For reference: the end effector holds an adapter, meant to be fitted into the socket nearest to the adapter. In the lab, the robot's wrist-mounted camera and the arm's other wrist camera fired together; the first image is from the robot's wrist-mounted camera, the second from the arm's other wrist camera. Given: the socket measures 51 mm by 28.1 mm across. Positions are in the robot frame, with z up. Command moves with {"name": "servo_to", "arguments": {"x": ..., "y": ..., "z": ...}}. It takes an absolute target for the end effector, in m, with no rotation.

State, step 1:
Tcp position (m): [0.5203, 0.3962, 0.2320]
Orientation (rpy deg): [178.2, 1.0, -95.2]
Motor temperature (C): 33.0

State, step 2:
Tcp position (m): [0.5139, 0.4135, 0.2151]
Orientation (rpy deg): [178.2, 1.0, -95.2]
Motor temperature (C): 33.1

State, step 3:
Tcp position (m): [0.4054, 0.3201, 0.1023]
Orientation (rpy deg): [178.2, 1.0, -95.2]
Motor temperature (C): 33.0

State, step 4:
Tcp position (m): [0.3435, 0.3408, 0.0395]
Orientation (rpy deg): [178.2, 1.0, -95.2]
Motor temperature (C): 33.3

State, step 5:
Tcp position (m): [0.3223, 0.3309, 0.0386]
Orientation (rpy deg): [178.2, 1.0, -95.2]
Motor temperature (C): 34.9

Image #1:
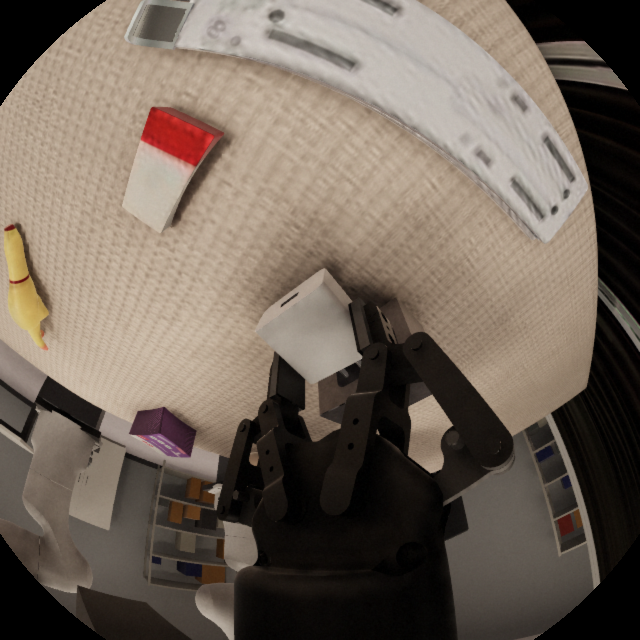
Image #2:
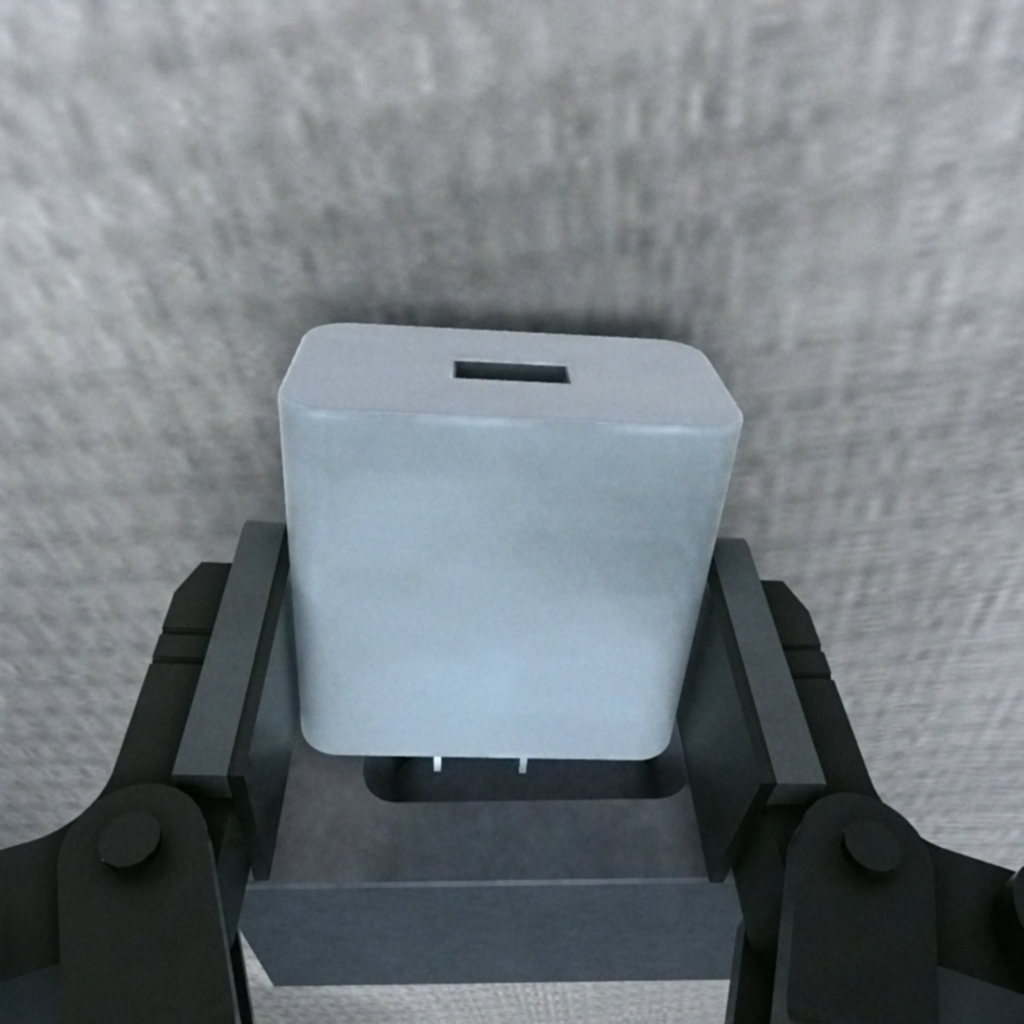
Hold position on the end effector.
{"name": "servo_to", "arguments": {"x": 0.3223, "y": 0.3309, "z": 0.0386}}
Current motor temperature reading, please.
34.9 C
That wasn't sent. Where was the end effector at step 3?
[0.4054, 0.3201, 0.1023]
